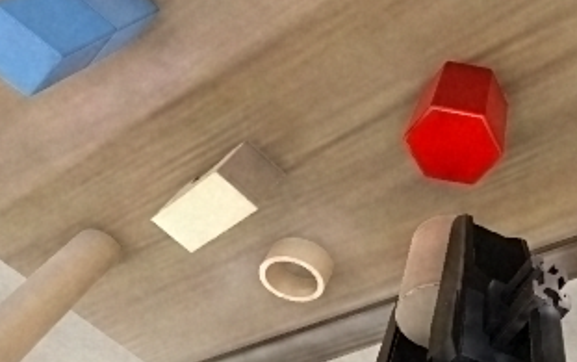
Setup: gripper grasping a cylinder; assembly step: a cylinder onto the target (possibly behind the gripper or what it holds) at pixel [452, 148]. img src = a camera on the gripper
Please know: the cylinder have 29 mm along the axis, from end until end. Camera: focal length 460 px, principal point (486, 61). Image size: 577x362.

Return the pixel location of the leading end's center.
(452, 244)
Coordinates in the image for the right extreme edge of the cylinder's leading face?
(491, 252)
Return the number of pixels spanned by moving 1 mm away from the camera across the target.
1.9
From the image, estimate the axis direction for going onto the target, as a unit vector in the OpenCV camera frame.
[0.10, -0.45, 0.89]
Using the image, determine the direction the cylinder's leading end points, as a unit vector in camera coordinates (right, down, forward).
[0.03, -0.40, 0.92]
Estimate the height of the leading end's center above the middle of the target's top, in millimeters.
36.2 mm
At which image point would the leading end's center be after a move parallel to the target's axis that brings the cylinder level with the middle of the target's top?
(466, 176)
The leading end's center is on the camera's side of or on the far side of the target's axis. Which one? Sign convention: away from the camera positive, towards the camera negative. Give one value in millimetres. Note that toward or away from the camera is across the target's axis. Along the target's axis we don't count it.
+13.1
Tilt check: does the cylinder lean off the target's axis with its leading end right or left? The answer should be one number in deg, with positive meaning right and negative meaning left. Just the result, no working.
-3
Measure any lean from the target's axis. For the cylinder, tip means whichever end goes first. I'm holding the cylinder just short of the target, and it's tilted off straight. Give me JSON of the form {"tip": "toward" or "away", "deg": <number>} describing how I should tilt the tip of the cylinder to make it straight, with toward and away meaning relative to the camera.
{"tip": "toward", "deg": 4}
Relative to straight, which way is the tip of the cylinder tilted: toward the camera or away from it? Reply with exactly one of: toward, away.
away
